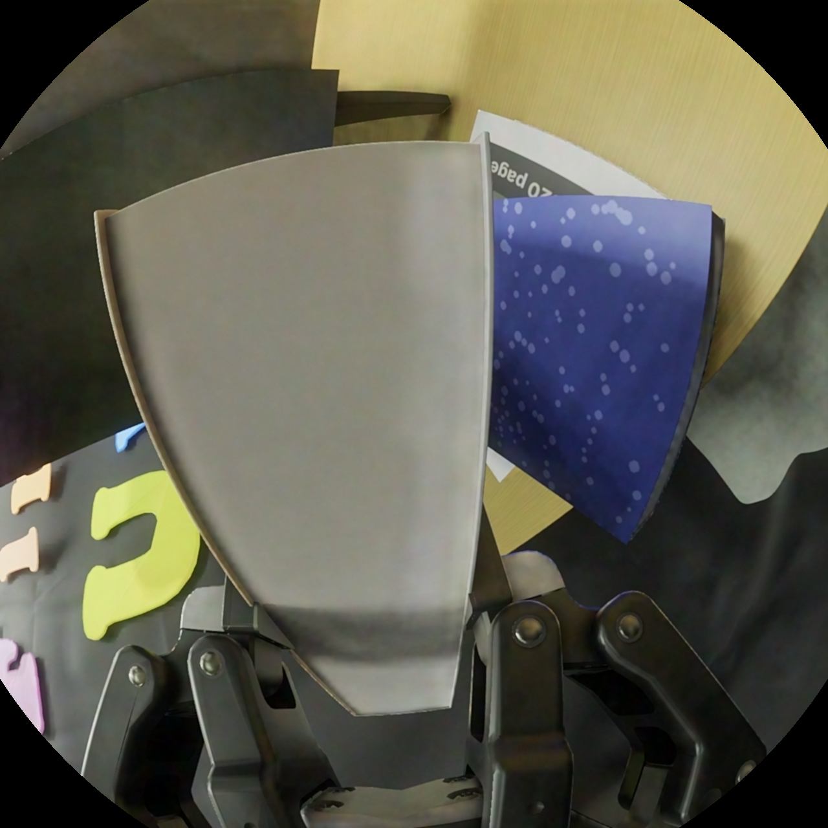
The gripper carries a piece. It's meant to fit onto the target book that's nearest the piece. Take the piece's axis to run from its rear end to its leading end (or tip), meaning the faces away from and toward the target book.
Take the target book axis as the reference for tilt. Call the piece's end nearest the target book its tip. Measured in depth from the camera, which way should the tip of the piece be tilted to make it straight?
Away from the camera
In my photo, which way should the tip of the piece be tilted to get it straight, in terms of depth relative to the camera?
Away from the camera
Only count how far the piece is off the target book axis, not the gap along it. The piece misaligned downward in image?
Yes
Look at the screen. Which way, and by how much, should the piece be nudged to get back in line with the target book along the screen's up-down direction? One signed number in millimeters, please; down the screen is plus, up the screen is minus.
-15.1 mm
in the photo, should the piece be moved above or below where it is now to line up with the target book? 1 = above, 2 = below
1
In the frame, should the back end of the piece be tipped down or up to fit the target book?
down
